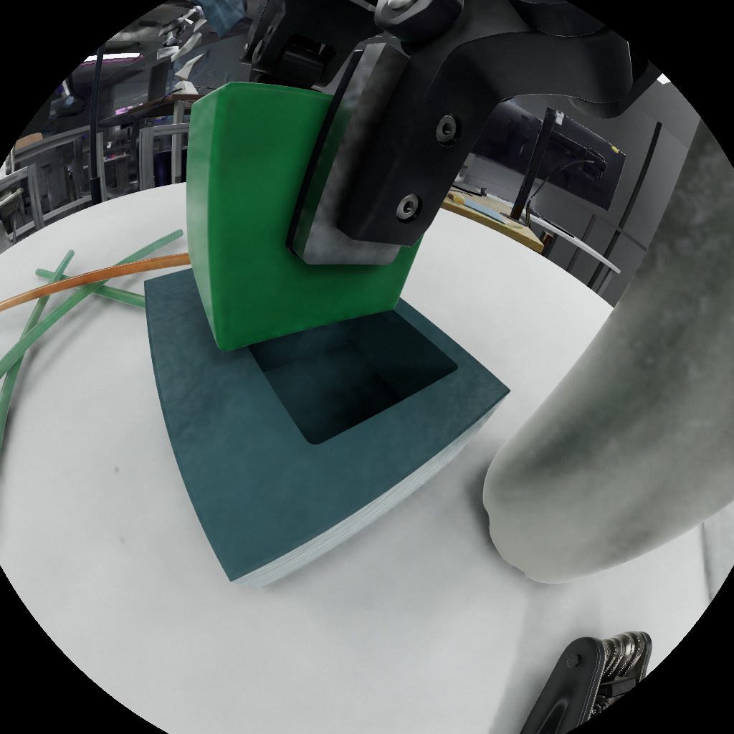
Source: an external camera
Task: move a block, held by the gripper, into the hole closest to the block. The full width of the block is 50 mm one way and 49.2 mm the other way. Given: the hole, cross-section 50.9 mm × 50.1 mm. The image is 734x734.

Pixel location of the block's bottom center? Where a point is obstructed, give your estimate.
[282, 278]
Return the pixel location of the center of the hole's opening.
[343, 339]
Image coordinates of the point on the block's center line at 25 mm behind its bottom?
[293, 196]
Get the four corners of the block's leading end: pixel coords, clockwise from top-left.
[188, 256], [317, 239], [396, 311], [220, 357]
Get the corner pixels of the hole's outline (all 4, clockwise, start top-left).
[230, 314], [361, 284], [460, 367], [311, 447]
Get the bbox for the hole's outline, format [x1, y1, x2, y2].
[230, 284, 460, 447]
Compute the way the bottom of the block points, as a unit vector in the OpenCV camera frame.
[-0.25, 0.67, 0.70]
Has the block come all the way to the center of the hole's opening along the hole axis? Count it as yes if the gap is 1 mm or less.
No
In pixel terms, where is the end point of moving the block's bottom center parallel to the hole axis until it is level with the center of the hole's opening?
[281, 307]
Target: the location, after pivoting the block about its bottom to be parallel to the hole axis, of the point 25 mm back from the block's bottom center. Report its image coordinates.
[289, 195]
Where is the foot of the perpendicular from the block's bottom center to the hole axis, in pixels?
[349, 309]
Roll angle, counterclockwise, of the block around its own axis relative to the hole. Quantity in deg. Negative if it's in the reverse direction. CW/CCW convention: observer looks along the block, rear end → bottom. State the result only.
-2
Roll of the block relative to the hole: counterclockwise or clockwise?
Clockwise
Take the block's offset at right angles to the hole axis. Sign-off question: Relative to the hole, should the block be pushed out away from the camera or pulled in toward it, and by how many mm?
In toward the camera, 13 mm
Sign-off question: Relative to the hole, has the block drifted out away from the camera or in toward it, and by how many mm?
Out away from the camera, 13 mm
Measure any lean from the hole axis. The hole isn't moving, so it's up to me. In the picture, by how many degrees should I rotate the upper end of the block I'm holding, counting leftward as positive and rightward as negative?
3°
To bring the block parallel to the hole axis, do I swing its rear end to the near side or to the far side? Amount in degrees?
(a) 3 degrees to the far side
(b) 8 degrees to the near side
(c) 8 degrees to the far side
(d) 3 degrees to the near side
a
